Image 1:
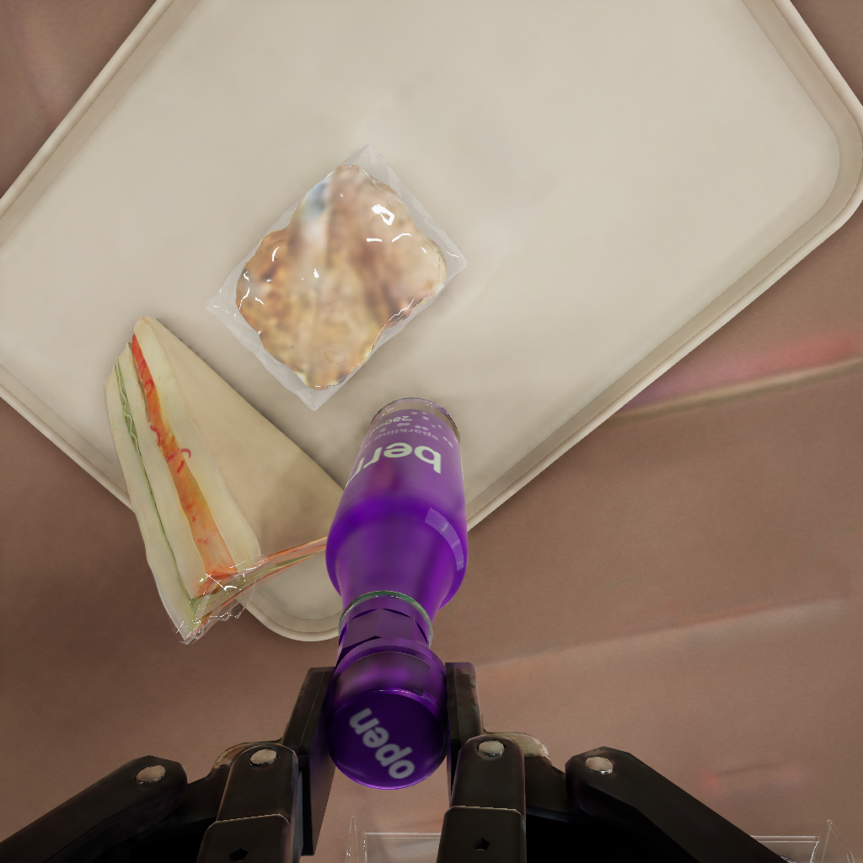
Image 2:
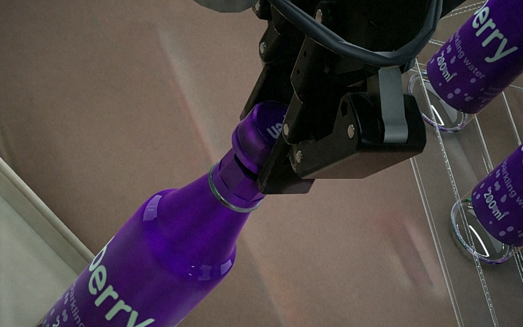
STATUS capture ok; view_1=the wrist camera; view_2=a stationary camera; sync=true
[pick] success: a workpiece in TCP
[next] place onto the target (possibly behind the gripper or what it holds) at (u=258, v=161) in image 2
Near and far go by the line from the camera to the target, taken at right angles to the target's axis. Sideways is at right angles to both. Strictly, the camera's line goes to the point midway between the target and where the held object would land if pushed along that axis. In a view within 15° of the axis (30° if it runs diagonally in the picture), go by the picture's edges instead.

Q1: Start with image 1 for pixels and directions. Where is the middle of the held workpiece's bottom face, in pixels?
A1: (391,689)
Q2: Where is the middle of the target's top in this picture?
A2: (379,676)
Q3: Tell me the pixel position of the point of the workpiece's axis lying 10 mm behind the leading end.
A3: (389,718)
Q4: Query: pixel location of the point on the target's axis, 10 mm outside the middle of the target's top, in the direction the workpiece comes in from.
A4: (375,705)
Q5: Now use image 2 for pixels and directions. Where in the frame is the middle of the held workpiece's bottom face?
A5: (262,150)
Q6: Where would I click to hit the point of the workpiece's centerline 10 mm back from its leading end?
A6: (274,136)
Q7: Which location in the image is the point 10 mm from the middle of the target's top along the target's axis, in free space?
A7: (270,148)
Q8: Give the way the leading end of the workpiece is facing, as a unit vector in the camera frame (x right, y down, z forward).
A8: [-0.48, 0.57, 0.67]
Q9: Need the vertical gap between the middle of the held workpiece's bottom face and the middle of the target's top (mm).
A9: 4.0
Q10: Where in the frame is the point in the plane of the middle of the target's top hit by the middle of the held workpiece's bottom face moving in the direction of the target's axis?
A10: (257,155)
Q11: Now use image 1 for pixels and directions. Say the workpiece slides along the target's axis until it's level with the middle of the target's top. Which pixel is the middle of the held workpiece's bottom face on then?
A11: (392,678)
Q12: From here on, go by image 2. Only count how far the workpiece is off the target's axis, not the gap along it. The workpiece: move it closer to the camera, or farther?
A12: Closer
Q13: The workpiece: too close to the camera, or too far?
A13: Too far
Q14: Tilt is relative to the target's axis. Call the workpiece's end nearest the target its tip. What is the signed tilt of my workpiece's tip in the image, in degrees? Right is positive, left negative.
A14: 3°
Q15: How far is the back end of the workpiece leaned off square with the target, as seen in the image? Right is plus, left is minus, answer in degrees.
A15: -3°
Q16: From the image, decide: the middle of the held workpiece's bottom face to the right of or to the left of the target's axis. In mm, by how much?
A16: 2.0 mm left
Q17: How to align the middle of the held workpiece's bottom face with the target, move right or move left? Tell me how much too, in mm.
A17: 2.0 mm right
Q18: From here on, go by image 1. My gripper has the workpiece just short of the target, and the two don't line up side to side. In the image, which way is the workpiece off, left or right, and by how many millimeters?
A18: Right, 3.4 mm
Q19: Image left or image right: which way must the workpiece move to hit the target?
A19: Image left
